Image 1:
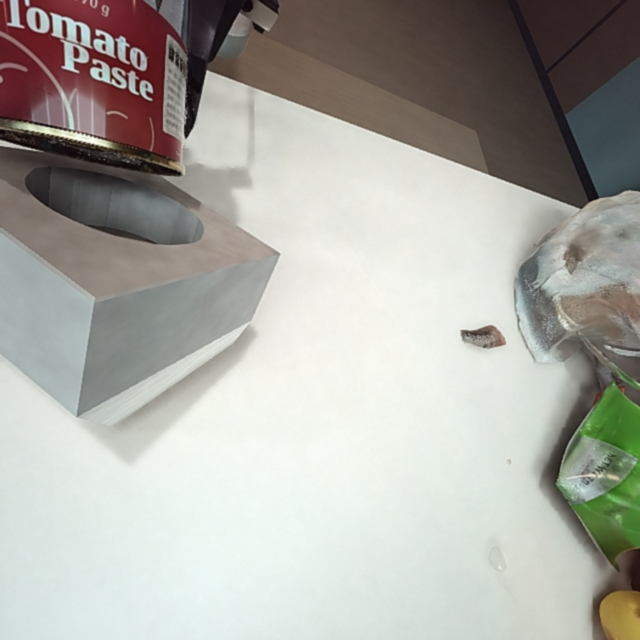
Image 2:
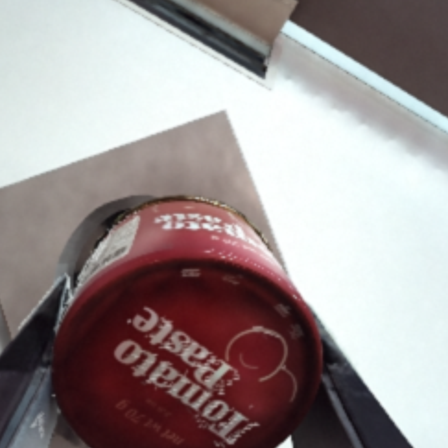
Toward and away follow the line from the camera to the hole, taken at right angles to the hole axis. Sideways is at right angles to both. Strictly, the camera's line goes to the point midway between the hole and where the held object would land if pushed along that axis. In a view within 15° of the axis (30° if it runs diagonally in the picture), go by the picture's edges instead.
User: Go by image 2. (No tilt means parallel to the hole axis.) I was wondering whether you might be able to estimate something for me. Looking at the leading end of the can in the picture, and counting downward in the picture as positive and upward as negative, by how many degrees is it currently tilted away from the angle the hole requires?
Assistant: -22°
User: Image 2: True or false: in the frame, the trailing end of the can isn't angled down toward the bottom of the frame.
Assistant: False
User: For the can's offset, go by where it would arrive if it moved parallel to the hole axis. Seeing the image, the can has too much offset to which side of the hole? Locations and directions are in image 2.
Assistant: The right
